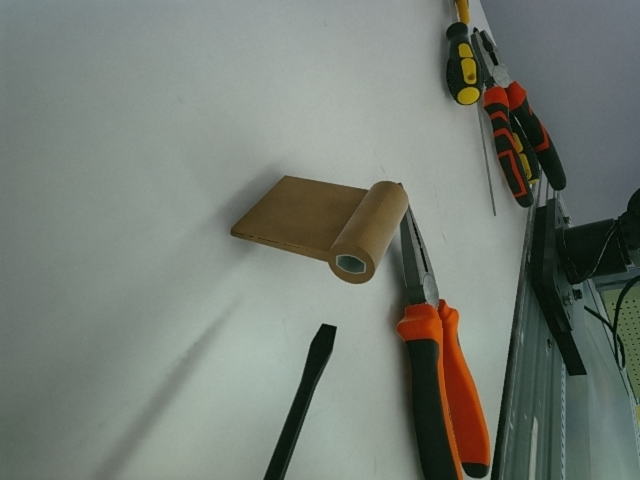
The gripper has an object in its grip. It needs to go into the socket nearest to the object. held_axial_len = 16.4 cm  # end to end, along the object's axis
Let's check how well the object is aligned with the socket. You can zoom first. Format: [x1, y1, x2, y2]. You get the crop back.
[210, 240, 400, 430]
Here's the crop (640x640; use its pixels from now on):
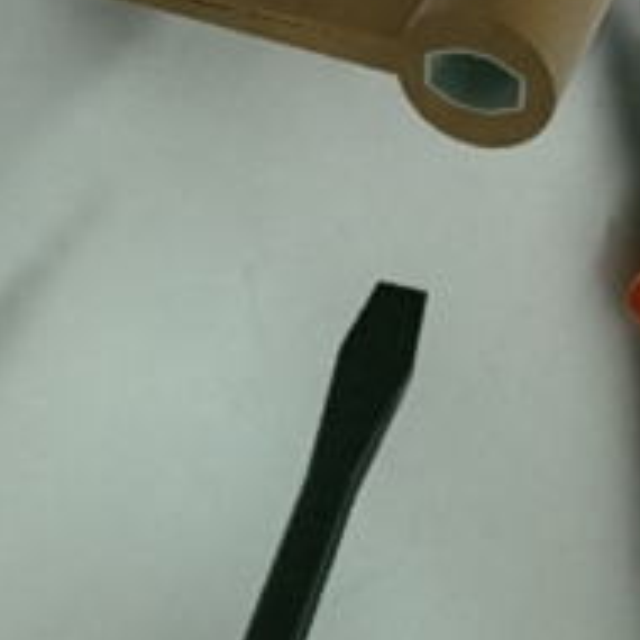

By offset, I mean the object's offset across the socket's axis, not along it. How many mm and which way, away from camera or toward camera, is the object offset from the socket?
14 mm away from the camera.

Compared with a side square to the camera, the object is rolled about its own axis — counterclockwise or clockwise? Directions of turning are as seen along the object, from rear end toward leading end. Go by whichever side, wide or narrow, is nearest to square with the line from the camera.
Counterclockwise

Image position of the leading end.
[402, 288]

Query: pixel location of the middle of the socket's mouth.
[474, 81]

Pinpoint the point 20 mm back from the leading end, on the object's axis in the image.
[338, 464]

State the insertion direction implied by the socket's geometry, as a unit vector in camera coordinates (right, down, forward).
[0.38, -0.54, 0.75]

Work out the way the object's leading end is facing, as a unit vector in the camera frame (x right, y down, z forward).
[0.28, -0.59, 0.75]

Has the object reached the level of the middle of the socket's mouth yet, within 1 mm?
No

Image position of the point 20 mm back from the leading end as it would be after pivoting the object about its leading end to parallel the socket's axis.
[314, 451]

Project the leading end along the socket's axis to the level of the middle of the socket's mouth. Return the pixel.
[456, 190]
